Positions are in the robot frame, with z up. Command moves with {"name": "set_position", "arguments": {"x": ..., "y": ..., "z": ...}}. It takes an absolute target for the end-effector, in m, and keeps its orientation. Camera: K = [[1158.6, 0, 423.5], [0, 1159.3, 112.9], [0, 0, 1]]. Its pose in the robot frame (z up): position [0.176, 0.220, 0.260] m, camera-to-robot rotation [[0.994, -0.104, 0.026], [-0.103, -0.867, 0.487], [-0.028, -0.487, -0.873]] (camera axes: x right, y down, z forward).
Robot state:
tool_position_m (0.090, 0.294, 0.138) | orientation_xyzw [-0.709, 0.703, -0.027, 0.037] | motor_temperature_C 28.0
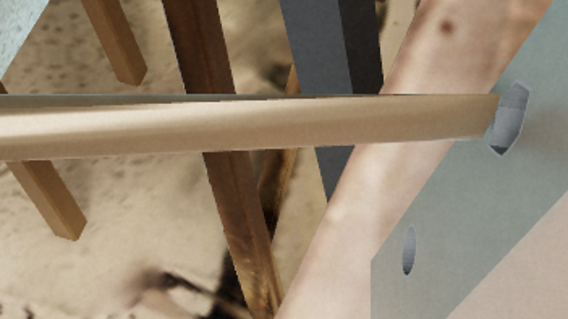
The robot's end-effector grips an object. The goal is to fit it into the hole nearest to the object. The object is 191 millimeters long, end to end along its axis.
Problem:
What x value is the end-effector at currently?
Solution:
0.090 m
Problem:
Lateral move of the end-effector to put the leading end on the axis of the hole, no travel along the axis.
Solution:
{"name": "set_position", "arguments": {"x": 0.090, "y": 0.295, "z": 0.136}}
